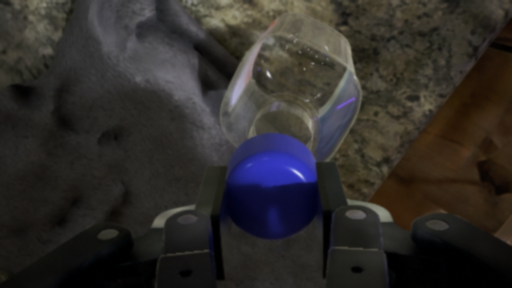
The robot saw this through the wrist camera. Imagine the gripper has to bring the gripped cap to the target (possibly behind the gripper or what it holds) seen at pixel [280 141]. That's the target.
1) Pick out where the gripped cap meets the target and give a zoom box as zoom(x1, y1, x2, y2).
zoom(200, 80, 360, 240)
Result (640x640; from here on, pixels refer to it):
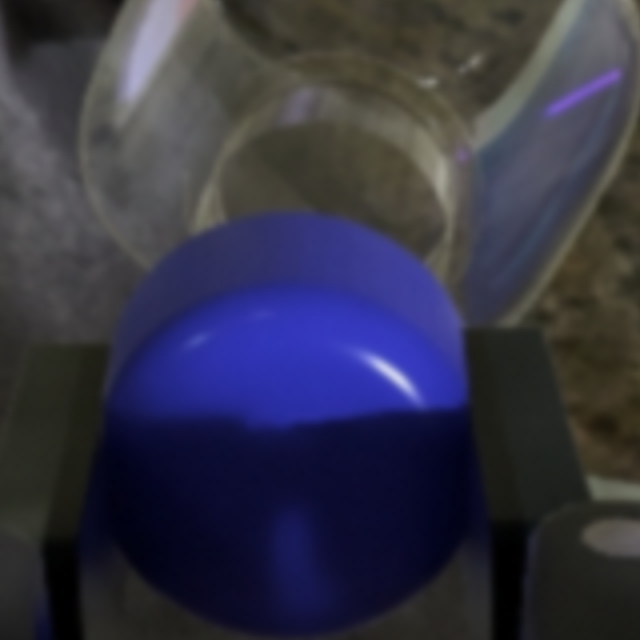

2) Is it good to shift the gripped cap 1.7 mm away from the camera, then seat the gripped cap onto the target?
No. That move goes the wrong way. Tilt the gripped cap's rear end 5° left, pivoting on its leading end. Move the gripped cap 1.7 mm toward the camera. Then guide it straight on.
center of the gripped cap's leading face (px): (289, 382)
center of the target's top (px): (320, 244)
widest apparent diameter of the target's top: 257 px
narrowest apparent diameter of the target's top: 240 px
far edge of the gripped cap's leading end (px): (252, 541)
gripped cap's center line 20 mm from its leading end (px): (286, 487)
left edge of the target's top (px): (195, 214)
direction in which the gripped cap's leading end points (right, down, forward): [0.04, -0.34, 0.94]
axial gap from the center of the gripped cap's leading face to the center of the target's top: 30.4 mm
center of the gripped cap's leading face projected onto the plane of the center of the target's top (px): (318, 260)
